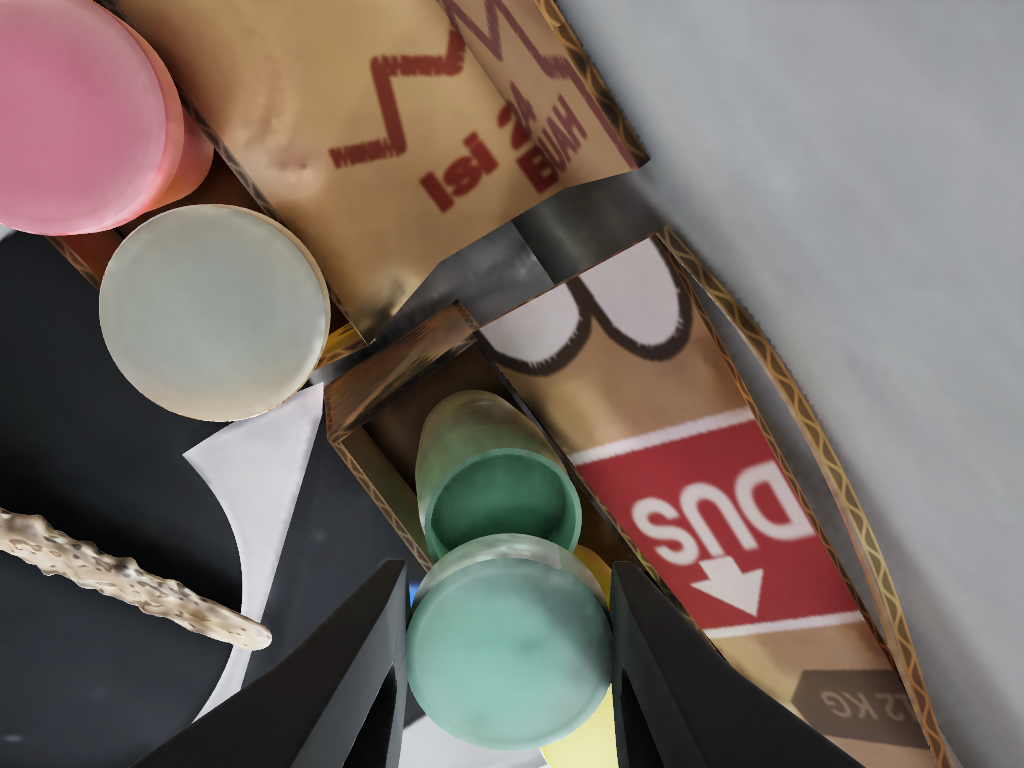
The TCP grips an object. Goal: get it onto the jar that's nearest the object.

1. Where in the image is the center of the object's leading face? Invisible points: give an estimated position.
(509, 627)

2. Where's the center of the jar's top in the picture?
(504, 524)

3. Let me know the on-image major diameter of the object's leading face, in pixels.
200 px

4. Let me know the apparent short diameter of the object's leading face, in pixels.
183 px

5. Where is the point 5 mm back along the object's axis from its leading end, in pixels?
(509, 643)

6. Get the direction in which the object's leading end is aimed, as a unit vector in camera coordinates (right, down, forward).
[0.00, -0.19, 0.98]

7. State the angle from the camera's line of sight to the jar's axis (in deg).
24.4 deg

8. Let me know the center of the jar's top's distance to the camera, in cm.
12.6 cm

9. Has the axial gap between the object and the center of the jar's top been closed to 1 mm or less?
No

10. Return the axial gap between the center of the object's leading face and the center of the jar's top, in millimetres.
7.3 mm

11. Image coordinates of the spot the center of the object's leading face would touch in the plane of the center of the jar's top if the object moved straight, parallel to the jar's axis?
(502, 603)

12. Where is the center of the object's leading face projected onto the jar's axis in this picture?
(511, 543)

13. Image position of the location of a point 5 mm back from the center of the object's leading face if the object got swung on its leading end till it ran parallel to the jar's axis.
(515, 644)

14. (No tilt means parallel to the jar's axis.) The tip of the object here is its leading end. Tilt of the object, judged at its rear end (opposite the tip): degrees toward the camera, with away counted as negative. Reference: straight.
4.8°

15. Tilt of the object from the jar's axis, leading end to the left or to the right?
Right

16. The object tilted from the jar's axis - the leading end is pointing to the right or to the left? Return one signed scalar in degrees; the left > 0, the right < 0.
-8.3

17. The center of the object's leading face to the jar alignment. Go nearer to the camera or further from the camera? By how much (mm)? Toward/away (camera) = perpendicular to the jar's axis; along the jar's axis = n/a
Nearer, 13.1 mm

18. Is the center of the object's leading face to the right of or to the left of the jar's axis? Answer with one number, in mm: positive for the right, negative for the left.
-4.3

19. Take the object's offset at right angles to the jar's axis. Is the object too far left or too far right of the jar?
left

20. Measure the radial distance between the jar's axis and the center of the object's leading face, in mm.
13.8 mm
